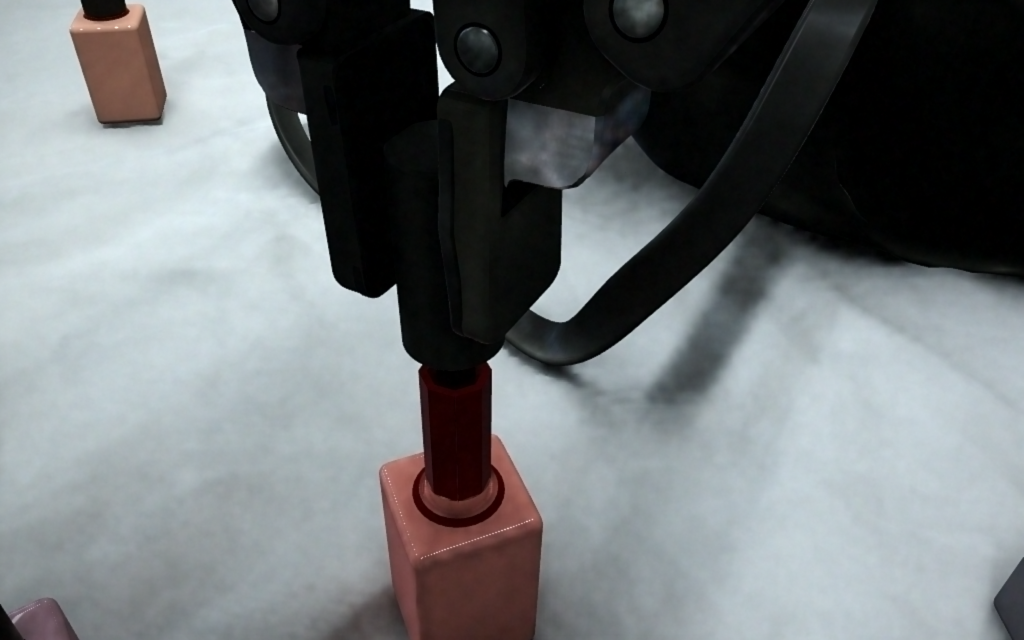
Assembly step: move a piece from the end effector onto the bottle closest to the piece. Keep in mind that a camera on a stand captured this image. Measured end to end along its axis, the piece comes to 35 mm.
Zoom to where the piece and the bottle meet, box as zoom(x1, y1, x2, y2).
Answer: zoom(340, 240, 540, 440)
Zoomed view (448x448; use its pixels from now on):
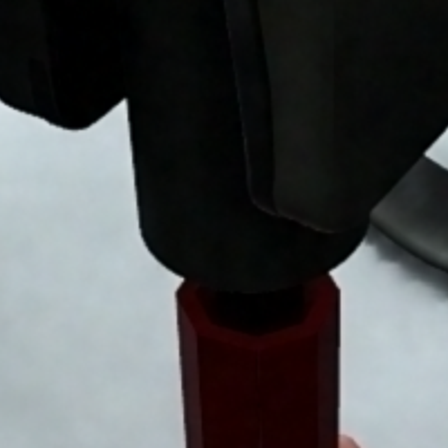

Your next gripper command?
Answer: Move the piece 2.8 mm further from the camera. Then slide it straight on.

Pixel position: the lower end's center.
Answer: x=255, y=217

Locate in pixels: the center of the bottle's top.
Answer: x=258, y=292

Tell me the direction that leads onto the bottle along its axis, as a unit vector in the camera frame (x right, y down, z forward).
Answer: [-0.02, 0.77, 0.64]

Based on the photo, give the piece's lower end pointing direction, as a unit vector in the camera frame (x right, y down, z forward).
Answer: [0.00, 0.78, 0.63]

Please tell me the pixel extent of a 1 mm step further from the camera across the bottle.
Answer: 8.9

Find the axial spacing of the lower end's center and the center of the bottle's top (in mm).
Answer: 10.2 mm

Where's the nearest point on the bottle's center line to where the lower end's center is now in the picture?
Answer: x=255, y=192

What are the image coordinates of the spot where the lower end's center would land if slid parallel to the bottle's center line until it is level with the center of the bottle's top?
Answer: x=258, y=317
